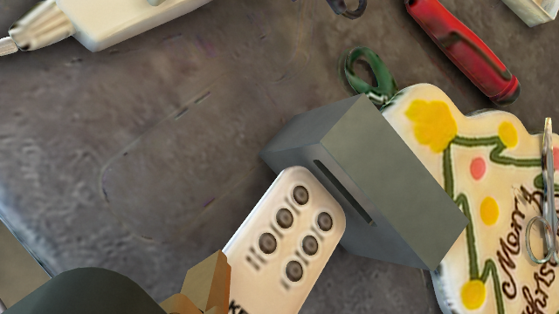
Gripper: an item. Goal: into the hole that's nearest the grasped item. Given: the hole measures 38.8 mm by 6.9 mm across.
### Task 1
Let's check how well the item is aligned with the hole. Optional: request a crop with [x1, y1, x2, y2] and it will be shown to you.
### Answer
[180, 24, 470, 314]
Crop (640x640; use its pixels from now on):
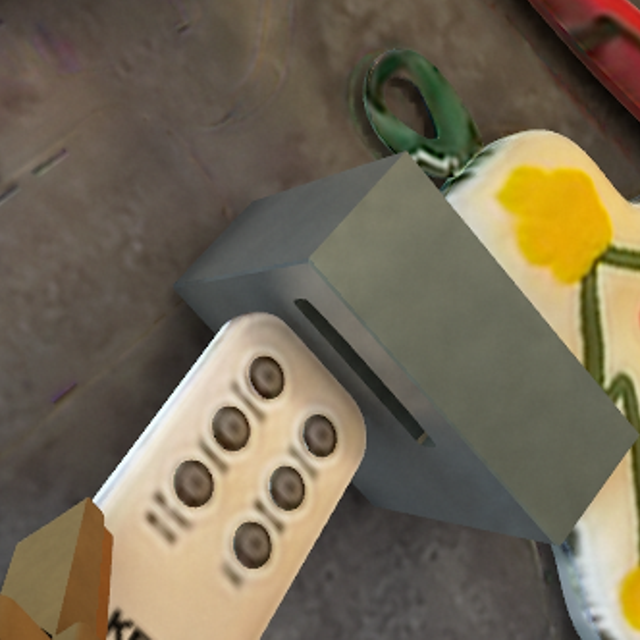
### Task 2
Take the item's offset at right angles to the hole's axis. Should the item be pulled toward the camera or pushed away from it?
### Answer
pulled
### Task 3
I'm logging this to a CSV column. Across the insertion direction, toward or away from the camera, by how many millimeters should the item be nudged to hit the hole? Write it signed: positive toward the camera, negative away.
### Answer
8.9
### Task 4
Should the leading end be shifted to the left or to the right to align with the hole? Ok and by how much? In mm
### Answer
right, 8.8 mm
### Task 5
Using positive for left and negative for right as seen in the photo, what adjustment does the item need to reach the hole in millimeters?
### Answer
-8.8 mm
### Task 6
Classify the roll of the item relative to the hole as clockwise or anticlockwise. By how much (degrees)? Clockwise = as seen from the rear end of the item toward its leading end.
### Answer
0°
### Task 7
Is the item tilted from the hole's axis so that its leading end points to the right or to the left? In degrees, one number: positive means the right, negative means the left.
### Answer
-6
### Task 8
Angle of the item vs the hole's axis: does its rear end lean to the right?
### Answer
yes
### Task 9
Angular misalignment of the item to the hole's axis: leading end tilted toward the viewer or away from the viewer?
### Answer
away
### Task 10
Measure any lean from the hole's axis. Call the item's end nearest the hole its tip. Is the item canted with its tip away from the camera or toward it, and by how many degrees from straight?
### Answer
Tip away from the camera, 16°
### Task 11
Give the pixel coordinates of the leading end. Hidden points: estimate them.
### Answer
(314, 362)
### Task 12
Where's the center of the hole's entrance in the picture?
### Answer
(366, 374)
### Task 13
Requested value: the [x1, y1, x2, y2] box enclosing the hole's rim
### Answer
[294, 299, 434, 447]
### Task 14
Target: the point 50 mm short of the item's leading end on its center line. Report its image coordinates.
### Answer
(178, 567)
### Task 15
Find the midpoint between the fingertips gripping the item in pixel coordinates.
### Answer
(153, 633)
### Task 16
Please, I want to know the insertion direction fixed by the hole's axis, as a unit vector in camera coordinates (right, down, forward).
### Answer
[0.65, -0.69, 0.33]
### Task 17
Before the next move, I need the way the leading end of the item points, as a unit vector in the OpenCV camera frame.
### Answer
[0.50, -0.64, 0.58]
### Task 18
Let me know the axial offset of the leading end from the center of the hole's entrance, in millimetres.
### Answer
1.7 mm
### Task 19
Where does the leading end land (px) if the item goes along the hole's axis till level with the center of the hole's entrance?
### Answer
(319, 356)
